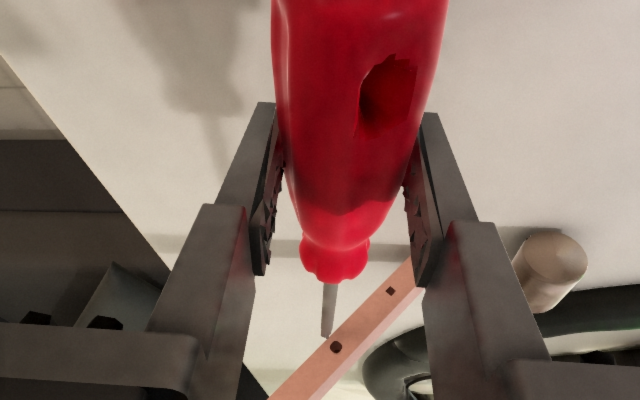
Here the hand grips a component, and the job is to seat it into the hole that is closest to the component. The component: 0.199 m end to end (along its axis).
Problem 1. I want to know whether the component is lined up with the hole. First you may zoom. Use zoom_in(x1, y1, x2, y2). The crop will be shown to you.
zoom_in(280, 270, 380, 370)
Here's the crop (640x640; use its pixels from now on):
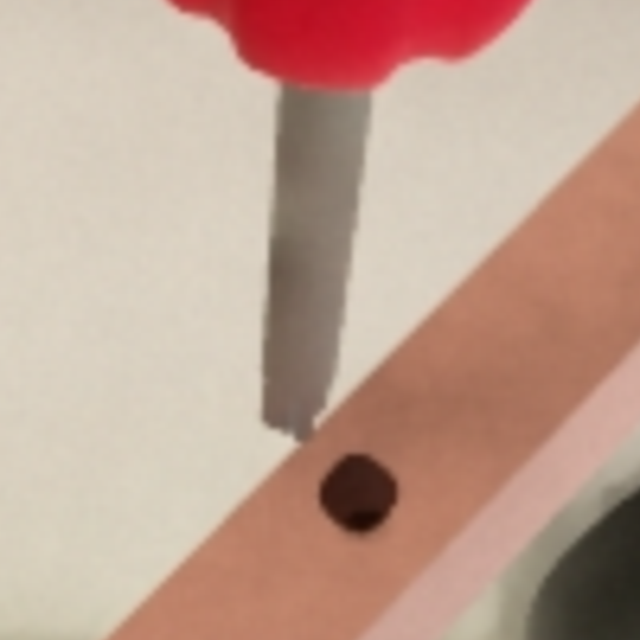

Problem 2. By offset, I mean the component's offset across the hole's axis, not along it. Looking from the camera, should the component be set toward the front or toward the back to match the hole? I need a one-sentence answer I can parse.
It should be set toward the front.

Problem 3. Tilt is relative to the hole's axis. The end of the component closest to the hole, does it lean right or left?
It leans left.

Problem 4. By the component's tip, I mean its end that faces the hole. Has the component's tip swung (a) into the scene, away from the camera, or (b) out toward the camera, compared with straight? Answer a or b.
a

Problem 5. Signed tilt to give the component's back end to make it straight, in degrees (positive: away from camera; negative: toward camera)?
+3°
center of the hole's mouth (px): (358, 493)
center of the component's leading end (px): (293, 429)
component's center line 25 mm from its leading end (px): (303, 329)
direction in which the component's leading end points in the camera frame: [-0.02, 0.56, 0.83]
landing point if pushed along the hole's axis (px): (298, 454)
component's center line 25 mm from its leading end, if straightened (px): (268, 319)
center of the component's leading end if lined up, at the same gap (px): (354, 469)
